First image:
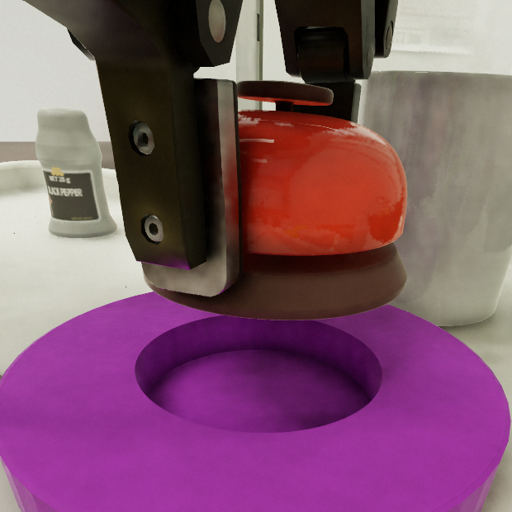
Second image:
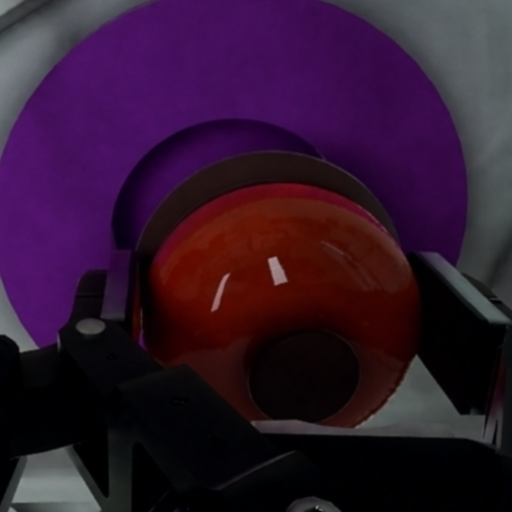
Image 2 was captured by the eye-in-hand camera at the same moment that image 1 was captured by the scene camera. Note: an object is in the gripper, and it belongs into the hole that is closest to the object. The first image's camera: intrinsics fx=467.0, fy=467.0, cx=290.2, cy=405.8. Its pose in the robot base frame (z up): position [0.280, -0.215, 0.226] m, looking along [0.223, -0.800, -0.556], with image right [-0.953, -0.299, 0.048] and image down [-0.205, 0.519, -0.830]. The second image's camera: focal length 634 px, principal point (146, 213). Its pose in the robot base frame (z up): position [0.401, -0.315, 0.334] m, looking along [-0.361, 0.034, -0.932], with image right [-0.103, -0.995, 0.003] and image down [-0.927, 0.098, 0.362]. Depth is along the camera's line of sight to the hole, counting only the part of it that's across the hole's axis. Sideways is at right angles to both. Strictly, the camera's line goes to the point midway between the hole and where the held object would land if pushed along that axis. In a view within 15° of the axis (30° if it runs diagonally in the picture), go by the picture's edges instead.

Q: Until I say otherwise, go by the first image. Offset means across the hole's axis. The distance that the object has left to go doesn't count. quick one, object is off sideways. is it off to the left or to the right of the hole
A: to the right
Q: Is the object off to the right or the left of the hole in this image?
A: The right
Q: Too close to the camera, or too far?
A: Too far.
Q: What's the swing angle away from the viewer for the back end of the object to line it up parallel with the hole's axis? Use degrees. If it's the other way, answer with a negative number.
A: -1
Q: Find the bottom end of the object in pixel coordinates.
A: (275, 274)
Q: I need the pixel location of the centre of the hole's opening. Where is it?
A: (260, 360)
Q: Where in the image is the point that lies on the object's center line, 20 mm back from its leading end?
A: (277, 197)
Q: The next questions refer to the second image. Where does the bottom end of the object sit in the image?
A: (262, 280)
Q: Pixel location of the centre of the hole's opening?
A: (228, 238)
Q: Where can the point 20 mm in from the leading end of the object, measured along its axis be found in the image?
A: (278, 318)
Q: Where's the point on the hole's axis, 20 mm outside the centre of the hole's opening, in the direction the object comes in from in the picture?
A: (237, 267)
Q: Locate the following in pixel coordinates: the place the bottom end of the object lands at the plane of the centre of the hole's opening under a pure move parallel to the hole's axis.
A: (248, 242)
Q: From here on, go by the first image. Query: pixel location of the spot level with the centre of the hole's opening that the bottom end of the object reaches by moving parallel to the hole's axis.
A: (273, 353)
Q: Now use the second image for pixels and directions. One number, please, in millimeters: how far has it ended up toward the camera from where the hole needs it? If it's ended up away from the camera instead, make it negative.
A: -3.4 mm
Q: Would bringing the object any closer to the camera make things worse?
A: No
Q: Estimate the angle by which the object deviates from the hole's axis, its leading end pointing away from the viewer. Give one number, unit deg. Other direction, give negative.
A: 1
